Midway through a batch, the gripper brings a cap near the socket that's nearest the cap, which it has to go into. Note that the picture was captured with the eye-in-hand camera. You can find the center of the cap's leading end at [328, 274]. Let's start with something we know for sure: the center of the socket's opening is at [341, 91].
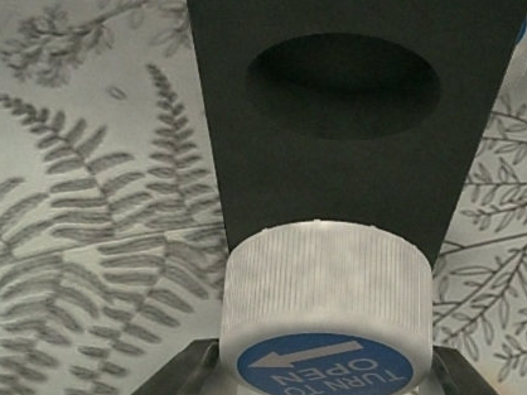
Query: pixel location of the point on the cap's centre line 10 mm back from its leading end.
[326, 335]

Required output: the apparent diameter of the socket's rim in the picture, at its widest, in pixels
198

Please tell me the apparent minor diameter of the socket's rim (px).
107

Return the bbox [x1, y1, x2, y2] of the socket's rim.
[243, 33, 441, 140]

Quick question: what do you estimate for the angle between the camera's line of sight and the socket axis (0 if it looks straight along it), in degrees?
58

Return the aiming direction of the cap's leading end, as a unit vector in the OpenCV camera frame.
[0.05, -0.87, 0.49]

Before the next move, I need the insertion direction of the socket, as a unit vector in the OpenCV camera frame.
[0.07, -0.93, 0.36]

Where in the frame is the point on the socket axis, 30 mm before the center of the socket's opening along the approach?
[331, 266]

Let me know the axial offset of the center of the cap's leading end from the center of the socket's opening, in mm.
31.3

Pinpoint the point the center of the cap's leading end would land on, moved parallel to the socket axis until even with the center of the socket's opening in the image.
[340, 90]

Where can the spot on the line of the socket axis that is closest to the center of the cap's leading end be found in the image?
[330, 275]

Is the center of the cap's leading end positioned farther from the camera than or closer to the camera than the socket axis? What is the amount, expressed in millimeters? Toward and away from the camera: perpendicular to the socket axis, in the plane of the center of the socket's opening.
0.3 mm closer

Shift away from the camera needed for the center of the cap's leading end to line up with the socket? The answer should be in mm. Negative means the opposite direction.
0.3

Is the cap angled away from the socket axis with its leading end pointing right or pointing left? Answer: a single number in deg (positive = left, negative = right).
1

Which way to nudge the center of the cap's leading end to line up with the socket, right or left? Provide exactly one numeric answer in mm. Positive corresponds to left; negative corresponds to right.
-0.3

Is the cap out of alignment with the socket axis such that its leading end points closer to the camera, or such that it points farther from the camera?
farther

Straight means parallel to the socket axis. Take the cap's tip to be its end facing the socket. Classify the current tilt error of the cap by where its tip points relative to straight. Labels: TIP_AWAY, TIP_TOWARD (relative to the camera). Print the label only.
TIP_AWAY
